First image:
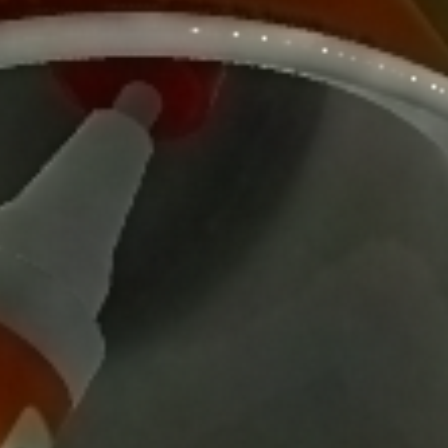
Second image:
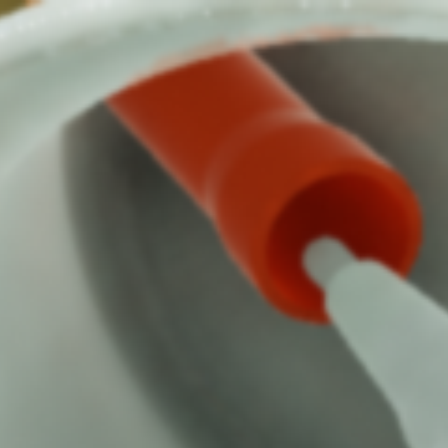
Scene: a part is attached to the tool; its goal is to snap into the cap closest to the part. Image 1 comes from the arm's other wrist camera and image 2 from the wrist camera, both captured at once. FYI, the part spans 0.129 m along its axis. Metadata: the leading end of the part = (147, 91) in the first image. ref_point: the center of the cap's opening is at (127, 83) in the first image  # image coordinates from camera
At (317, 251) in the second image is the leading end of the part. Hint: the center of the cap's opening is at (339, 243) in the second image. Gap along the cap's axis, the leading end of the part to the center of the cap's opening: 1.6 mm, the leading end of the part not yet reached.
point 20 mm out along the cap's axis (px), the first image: (36, 258)
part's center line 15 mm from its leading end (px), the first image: (68, 219)
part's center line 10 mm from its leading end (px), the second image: (396, 331)
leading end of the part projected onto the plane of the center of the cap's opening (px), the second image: (306, 239)
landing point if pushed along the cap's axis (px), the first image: (153, 78)
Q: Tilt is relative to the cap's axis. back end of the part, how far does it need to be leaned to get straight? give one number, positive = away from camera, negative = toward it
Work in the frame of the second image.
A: -4°
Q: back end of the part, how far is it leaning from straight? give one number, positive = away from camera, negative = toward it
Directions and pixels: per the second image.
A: +4°
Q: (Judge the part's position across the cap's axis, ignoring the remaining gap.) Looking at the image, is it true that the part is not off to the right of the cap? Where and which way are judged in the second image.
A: Yes
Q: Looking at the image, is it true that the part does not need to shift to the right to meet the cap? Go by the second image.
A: No
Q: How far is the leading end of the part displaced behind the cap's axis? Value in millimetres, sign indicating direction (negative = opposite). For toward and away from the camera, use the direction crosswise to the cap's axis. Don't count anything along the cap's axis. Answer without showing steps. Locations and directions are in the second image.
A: -2.5
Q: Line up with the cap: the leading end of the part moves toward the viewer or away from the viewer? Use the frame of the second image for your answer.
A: away
